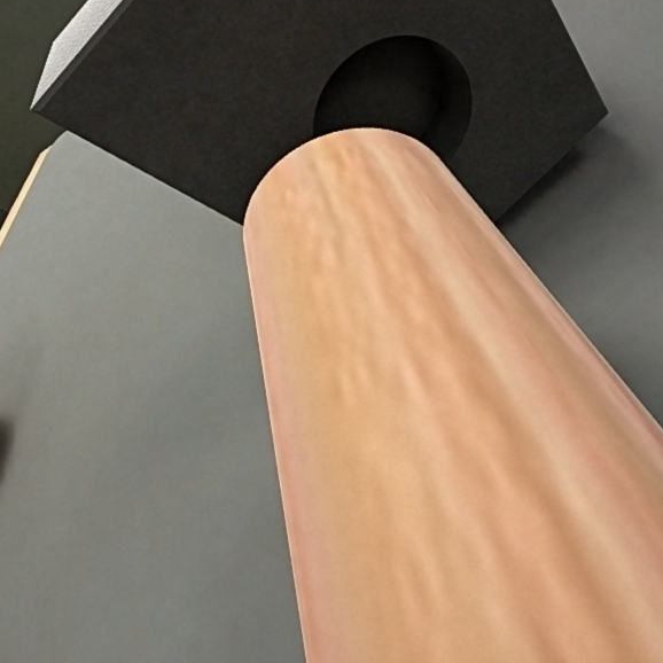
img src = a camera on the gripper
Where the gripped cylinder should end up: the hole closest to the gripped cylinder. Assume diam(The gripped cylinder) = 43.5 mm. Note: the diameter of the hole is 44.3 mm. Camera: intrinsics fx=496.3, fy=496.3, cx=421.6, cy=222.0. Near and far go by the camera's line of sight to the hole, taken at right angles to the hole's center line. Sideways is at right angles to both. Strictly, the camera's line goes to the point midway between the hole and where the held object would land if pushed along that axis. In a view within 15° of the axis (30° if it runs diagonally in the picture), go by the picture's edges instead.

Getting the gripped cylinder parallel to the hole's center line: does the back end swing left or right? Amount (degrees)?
3.0° right
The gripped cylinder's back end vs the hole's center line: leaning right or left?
left
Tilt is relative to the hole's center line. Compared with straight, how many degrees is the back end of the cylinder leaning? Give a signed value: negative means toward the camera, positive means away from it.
-3.2°
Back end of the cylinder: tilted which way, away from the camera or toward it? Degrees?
Toward the camera, 3.2°
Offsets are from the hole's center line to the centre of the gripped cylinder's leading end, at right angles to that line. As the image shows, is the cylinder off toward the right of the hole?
No
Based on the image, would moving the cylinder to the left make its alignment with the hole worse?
Yes
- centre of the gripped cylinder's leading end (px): [355, 226]
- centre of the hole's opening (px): [397, 123]
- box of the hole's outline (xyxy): [312, 35, 472, 195]
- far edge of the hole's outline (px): [432, 177]
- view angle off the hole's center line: 34.2°
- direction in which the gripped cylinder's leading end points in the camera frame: [-0.36, -0.56, 0.75]
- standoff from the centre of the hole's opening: 31.4 mm
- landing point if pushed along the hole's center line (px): [314, 154]
